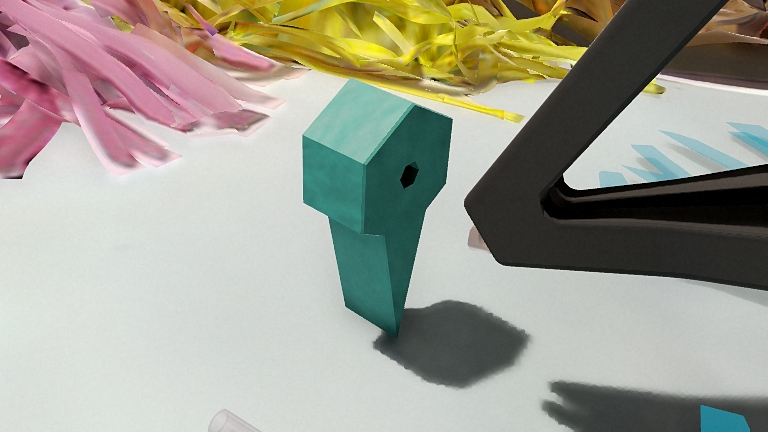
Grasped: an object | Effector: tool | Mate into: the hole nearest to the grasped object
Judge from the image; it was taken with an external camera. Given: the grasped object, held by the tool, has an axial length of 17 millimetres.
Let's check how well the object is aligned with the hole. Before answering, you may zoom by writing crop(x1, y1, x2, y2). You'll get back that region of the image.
crop(350, 140, 500, 290)
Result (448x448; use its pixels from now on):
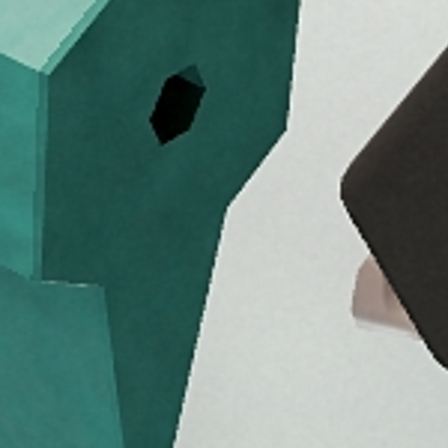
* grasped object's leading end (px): [364, 289]
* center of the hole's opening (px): [178, 104]
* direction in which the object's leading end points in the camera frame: [-0.90, -0.17, 0.41]
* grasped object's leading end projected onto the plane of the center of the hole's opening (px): [168, 192]

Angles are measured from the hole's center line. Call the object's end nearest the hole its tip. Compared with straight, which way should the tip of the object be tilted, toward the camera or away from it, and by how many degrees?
Away from the camera, 8°

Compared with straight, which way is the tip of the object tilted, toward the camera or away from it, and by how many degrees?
Toward the camera, 8°

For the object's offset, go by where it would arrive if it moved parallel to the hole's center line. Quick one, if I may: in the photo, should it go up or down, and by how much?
Up, 5.6 mm

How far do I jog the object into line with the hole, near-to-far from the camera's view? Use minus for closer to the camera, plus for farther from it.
-3.9 mm

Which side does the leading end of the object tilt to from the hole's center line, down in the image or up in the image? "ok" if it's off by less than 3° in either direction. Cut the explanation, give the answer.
down
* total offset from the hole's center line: 6.8 mm
